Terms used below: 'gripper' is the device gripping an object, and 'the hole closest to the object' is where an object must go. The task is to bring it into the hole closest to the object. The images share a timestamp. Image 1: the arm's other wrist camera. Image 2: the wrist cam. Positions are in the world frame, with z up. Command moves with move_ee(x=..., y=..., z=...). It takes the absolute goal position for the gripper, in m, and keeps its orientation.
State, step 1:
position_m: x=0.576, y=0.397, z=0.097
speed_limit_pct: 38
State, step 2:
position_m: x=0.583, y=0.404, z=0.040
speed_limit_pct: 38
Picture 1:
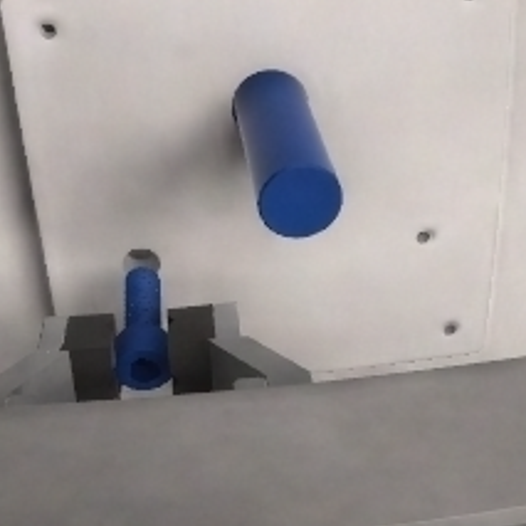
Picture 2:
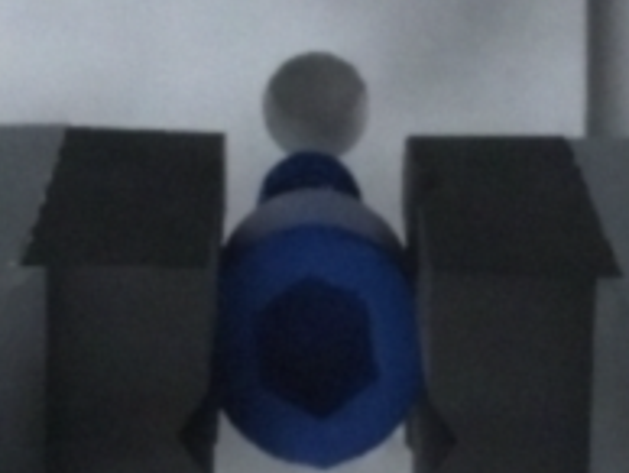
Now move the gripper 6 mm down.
move_ee(x=0.583, y=0.404, z=0.034)

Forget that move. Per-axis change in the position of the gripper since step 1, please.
x=0.007, y=0.007, z=-0.057
